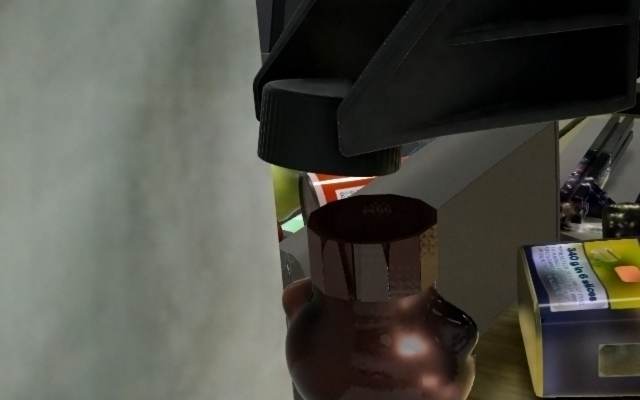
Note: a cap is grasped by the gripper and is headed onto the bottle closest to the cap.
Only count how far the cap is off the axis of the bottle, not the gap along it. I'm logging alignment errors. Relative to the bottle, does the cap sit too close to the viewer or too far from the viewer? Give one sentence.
It sits too far from the viewer.
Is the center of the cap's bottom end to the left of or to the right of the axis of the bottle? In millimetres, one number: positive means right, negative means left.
-10.8
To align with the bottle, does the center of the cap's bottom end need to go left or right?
Right
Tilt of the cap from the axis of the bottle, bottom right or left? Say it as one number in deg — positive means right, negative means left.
-9
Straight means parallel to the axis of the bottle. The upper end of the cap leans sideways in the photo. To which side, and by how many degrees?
Right, 9°
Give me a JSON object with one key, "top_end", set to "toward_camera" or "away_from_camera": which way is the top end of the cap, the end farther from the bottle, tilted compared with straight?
{"top_end": "away_from_camera"}
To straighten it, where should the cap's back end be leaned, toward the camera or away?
It should be leaned toward the camera.
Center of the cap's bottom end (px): (327, 162)
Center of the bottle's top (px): (372, 217)
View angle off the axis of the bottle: 67°
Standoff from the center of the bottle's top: 10.7 mm
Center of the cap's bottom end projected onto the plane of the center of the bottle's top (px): (330, 199)
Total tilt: 11°
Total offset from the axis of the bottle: 18.2 mm
